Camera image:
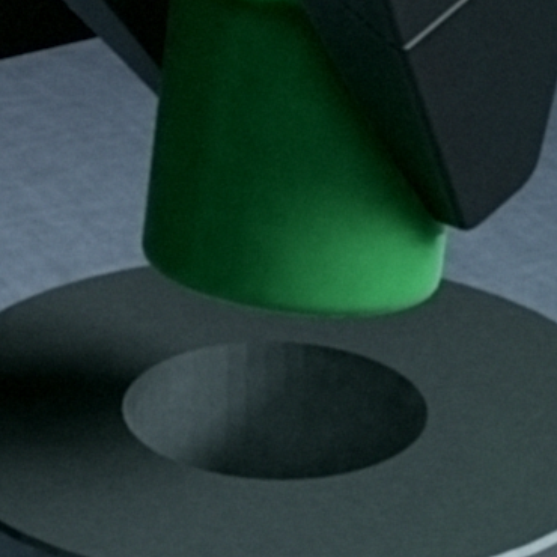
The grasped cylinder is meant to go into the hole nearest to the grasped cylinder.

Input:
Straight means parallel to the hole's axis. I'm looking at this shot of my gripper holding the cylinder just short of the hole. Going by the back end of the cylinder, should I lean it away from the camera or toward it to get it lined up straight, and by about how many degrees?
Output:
Toward the camera, 8°
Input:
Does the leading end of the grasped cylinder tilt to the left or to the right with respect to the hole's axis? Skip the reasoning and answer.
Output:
left
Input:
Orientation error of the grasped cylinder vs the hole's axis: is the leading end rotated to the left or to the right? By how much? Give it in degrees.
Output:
left, 6 degrees
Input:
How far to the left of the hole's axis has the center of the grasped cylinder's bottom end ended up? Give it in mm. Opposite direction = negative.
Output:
-1.0
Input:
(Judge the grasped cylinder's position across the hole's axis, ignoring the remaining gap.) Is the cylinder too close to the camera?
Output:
Yes.
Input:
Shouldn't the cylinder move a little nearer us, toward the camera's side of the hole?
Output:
No
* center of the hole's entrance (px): (275, 408)
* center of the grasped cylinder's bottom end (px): (288, 272)
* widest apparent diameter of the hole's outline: 305 px
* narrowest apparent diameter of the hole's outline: 138 px
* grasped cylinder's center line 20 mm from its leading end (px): (314, 69)
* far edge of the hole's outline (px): (276, 341)
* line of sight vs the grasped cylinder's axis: 73 degrees
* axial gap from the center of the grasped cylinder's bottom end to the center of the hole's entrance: 15.9 mm
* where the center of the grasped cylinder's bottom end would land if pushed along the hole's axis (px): (284, 420)
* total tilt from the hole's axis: 10 degrees
